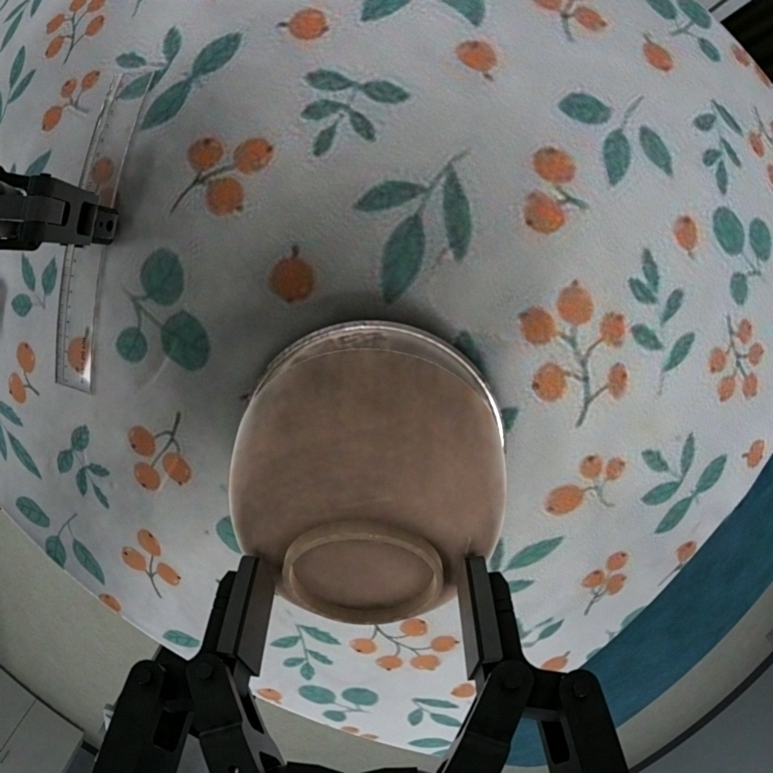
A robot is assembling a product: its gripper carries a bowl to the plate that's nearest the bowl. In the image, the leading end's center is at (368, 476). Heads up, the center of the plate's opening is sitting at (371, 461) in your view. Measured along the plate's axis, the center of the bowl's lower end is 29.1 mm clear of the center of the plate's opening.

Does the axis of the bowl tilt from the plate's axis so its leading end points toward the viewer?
yes
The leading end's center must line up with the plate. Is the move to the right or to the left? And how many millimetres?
right, 0.5 mm
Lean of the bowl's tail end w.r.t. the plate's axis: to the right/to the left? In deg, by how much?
right, 1°
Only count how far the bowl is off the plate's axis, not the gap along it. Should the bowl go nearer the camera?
No
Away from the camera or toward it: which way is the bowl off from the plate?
toward
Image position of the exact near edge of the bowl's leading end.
(381, 348)
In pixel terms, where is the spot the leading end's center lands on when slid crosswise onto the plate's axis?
(368, 488)
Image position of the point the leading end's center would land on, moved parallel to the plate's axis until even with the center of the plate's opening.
(370, 450)
